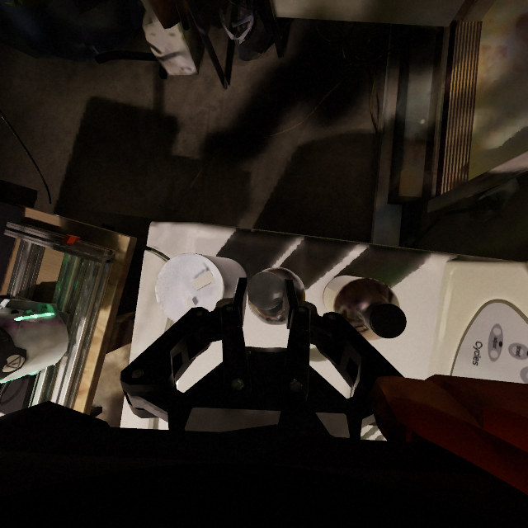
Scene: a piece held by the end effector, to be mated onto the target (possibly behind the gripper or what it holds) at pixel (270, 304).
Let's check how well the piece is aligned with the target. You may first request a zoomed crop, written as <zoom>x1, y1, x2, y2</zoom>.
<zoom>200, 230, 320, 350</zoom>
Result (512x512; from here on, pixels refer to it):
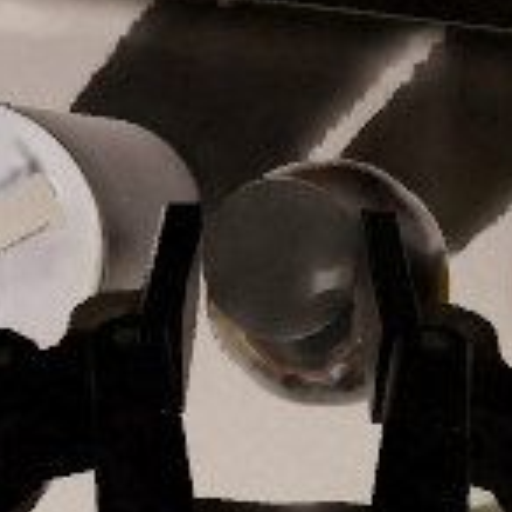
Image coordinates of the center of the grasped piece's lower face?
(279, 251)
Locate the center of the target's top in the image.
(301, 318)
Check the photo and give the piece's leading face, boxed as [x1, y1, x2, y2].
[204, 175, 354, 327]
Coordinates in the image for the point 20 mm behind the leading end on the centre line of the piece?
(282, 261)
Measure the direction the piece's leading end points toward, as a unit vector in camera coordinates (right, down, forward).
[-0.03, 0.02, 1.00]
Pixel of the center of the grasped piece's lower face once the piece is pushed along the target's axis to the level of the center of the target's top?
(282, 248)
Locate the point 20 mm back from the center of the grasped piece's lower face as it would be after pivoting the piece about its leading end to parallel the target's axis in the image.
(265, 260)
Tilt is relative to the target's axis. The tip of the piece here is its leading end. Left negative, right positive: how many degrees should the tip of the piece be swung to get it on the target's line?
9.1°
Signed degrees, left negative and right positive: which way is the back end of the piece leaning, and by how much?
+9.1°
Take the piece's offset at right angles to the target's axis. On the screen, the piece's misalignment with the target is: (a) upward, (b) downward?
(a) upward
